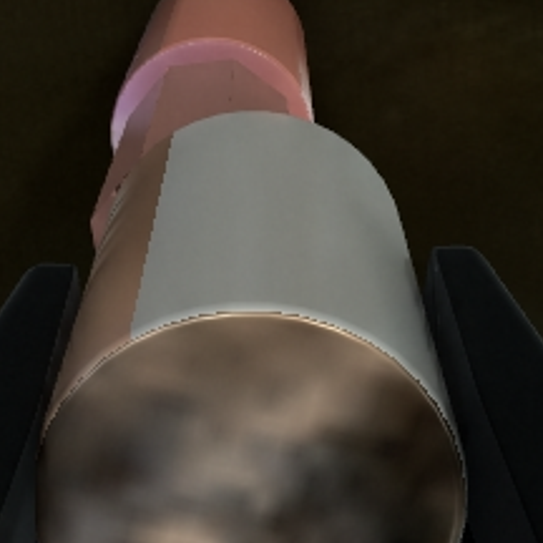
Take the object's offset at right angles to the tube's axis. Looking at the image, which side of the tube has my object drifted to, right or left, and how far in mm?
Right, 5.1 mm

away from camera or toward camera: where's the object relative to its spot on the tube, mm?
toward camera, 4.4 mm

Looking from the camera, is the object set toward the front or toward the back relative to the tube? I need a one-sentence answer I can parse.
It is set toward the front.

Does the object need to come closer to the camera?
No.
